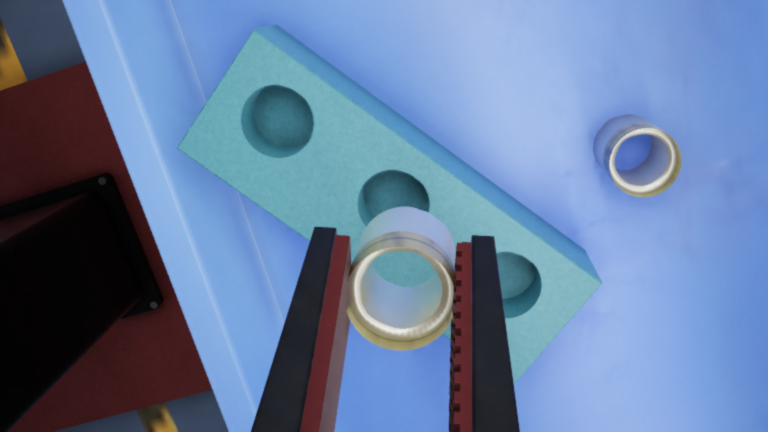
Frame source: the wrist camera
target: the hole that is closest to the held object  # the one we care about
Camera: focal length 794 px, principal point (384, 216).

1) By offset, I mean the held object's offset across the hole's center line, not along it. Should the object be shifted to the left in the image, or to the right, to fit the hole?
It should be shifted to the left.
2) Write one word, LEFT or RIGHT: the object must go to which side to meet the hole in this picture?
LEFT
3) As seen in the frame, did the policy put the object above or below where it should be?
Above
